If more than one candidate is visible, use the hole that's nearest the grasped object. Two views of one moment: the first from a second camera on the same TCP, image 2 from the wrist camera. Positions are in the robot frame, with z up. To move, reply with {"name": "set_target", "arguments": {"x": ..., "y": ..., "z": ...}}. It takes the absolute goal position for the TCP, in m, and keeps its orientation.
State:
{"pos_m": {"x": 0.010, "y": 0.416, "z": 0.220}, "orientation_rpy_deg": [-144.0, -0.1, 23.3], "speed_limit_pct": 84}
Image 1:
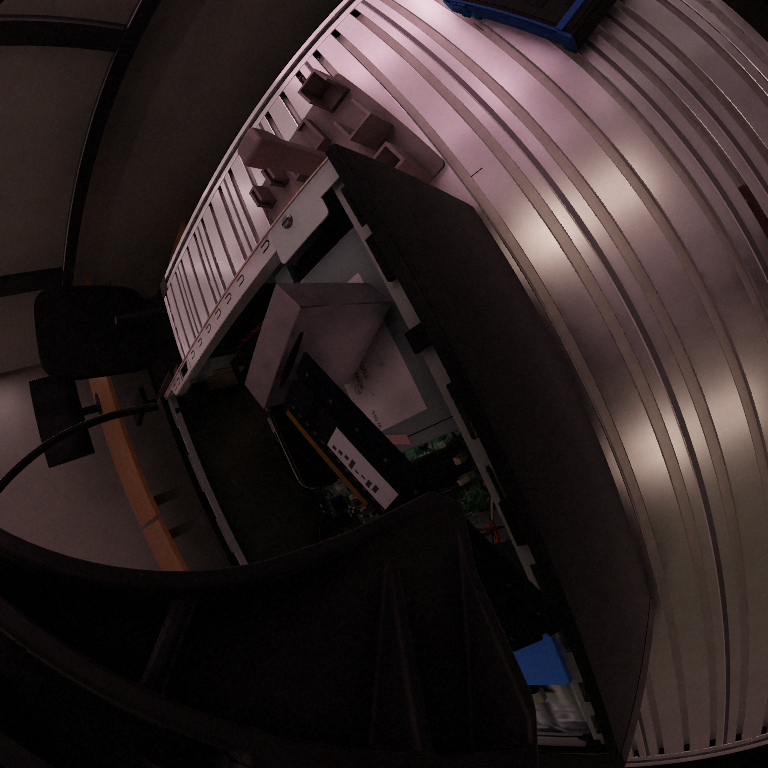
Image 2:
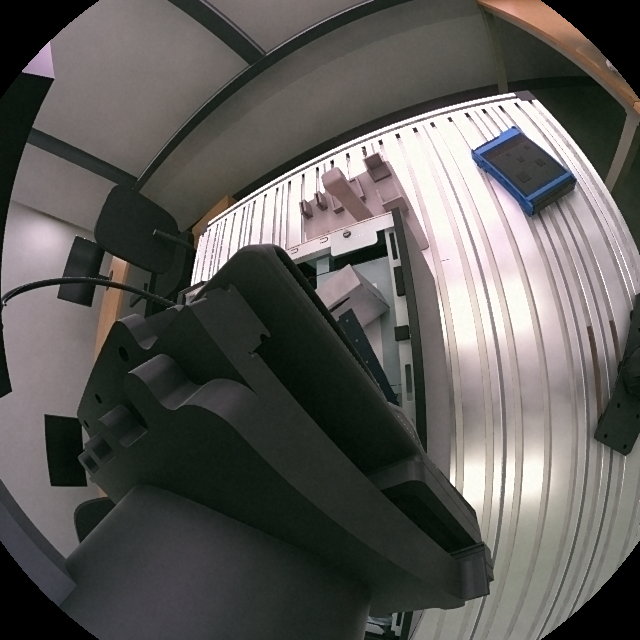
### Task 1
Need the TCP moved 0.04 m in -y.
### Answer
{"name": "set_target", "arguments": {"x": 0.010, "y": 0.376, "z": 0.220}}
